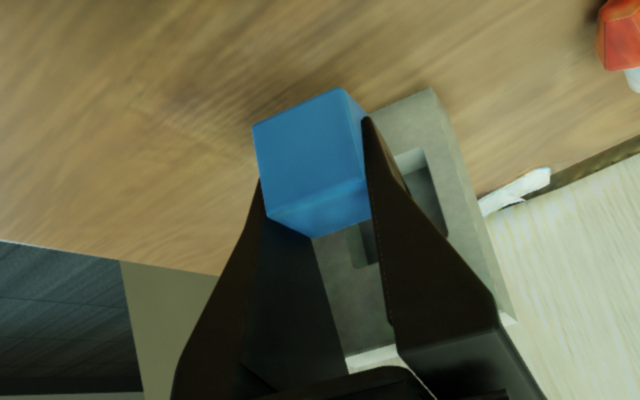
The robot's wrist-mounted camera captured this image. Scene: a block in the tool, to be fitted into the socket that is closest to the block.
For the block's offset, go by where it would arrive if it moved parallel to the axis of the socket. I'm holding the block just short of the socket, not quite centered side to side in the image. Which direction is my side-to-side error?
Leftward.

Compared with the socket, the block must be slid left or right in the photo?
Right

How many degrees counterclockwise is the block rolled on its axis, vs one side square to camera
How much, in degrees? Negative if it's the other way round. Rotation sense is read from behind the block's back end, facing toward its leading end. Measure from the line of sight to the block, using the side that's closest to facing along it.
-35

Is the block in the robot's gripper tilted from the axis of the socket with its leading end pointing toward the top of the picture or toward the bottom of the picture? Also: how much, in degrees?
Up, 1°

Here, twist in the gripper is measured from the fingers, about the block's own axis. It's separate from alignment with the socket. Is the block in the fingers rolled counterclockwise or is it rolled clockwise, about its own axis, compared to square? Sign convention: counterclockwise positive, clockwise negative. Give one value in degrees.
1

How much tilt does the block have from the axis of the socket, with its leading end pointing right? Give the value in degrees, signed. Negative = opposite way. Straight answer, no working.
-1

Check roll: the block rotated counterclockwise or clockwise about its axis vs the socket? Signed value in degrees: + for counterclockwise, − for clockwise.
0

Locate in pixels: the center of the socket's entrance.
(387, 207)

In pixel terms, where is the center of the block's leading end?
(345, 181)

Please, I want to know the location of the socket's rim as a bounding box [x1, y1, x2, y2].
[333, 145, 450, 270]

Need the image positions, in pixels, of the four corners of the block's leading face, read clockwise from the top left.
(295, 156), (376, 122), (400, 209), (312, 241)

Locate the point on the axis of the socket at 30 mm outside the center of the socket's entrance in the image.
(354, 179)

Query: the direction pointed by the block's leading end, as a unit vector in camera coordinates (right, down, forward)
[0.44, 0.28, 0.85]

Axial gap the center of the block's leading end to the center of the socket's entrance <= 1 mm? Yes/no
No

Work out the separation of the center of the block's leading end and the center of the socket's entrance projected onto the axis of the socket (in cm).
2.92 cm

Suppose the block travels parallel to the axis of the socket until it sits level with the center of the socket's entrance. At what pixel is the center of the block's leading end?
(378, 208)

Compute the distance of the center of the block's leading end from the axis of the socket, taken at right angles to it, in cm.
0.35 cm
